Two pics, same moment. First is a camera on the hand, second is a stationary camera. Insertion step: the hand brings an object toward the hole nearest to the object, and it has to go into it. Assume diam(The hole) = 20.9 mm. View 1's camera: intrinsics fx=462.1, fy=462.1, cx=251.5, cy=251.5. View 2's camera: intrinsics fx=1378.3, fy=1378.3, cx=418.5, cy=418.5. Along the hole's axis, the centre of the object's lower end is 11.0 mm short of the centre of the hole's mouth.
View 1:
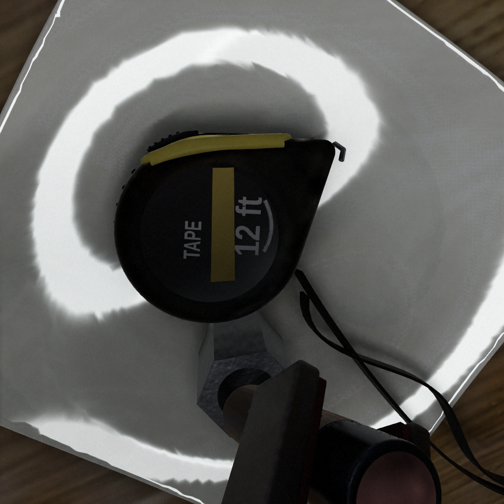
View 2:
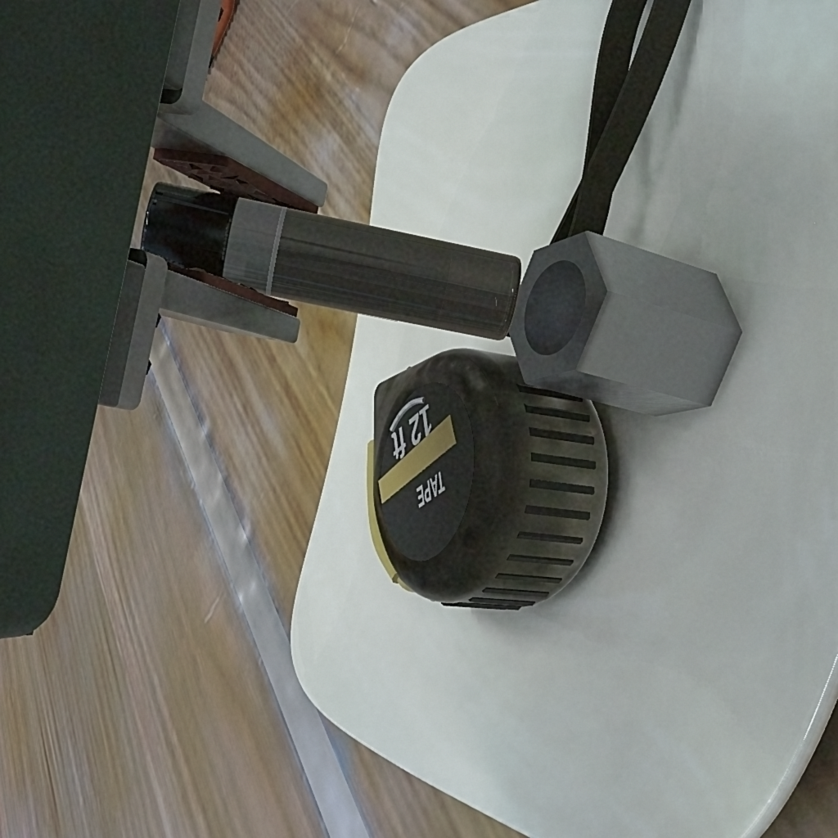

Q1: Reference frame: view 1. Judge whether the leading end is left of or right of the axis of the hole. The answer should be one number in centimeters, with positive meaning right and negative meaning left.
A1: -0.06
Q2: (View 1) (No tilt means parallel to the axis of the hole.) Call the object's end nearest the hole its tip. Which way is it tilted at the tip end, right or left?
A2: left
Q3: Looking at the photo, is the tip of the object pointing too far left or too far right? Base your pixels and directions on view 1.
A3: It's pointing too far left.
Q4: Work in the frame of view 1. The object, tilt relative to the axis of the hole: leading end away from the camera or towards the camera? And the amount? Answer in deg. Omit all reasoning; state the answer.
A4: 21 degrees away
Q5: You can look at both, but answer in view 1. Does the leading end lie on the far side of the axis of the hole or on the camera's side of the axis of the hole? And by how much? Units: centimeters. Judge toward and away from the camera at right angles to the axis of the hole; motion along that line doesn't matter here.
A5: 0.06 cm to the camera's side
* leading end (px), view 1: [249, 413]
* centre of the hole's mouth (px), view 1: [248, 395]
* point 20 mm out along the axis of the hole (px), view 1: [253, 432]
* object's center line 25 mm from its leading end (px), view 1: [278, 430]
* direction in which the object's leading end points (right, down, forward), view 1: [-0.32, 0.14, 0.94]
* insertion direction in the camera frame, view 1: [-0.09, -0.26, 0.96]
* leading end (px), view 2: [512, 299]
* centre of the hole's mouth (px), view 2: [554, 307]
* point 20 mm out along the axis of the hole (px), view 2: [478, 285]
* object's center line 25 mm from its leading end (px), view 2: [396, 275]
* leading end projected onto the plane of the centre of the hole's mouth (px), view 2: [553, 311]
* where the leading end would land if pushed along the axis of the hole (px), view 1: [246, 394]
